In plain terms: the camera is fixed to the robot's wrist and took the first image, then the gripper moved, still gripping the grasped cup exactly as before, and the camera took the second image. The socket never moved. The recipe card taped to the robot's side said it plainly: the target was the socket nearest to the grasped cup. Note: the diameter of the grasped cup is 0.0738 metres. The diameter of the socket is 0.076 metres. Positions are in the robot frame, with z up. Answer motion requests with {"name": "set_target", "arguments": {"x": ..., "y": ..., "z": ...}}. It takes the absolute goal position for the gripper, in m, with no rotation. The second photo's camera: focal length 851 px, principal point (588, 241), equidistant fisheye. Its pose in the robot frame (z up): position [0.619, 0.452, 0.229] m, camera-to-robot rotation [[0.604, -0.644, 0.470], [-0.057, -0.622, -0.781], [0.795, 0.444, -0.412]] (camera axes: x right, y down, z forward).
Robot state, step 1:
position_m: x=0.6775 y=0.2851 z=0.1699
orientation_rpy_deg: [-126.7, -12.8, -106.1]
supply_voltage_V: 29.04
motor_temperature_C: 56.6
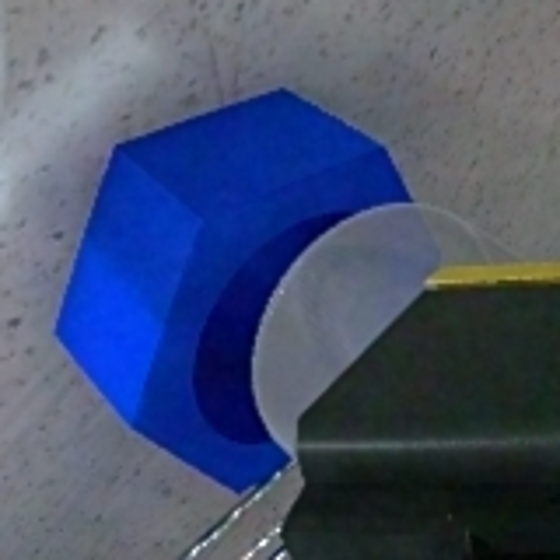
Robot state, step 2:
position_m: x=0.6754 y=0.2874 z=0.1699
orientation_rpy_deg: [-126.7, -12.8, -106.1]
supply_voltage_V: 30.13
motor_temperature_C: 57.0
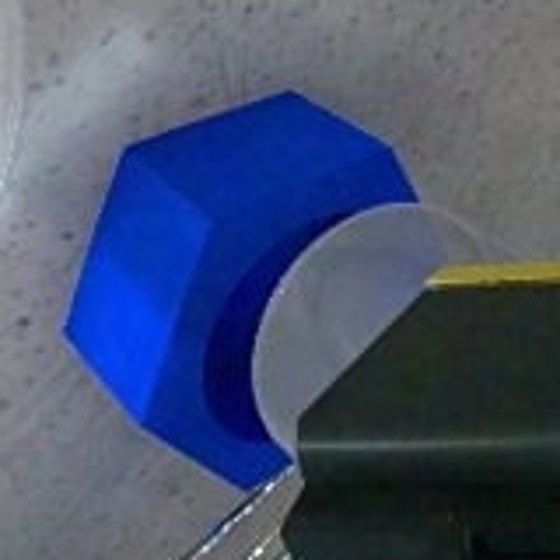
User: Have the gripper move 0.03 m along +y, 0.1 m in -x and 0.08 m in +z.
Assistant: {"name": "set_target", "arguments": {"x": 0.5754, "y": 0.3174, "z": 0.2499}}
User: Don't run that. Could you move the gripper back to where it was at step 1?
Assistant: {"name": "set_target", "arguments": {"x": 0.6775, "y": 0.2851, "z": 0.1699}}
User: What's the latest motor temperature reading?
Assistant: 57.0 C
